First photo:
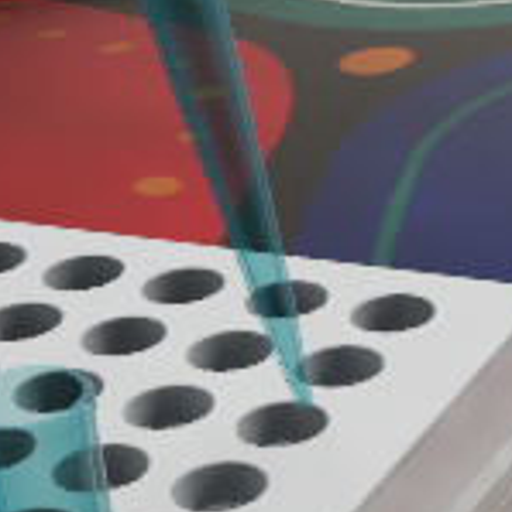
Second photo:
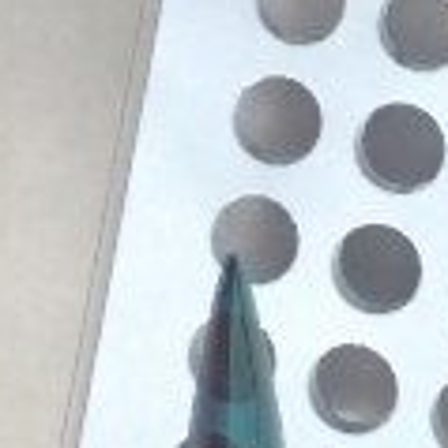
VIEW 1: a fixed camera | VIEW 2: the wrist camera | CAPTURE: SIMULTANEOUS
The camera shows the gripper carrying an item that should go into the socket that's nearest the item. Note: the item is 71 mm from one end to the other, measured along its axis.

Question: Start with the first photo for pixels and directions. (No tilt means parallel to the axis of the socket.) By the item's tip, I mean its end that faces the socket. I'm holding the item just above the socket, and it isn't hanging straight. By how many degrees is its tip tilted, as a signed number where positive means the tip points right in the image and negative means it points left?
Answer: 9°

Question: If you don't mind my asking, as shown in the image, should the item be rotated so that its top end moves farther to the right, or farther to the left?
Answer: Its top end should move 9° farther to the right.

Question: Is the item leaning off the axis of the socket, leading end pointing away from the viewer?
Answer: No

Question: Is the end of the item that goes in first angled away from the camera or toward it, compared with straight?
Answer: toward

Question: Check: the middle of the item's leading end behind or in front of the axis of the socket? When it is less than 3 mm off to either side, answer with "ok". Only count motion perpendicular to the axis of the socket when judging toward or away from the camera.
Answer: ok

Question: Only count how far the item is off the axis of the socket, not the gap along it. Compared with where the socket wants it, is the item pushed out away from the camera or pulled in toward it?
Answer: Pushed out
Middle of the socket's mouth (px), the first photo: (281, 423)
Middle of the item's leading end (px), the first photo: (305, 403)
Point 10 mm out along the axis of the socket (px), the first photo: (265, 313)
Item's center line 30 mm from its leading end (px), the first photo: (195, 44)
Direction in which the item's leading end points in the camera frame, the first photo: [0.22, 0.90, 0.37]
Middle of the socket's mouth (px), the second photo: (254, 239)
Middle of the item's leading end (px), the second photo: (233, 260)
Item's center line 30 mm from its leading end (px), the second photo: (235, 390)
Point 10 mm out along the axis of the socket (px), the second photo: (229, 259)
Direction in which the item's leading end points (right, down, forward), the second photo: [0.06, -0.16, 0.99]
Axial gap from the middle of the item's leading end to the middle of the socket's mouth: 0.9 mm
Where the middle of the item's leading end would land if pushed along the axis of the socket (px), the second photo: (235, 258)
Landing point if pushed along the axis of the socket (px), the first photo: (306, 414)

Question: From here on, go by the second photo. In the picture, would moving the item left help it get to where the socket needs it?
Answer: No

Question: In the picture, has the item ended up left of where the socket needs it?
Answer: Yes
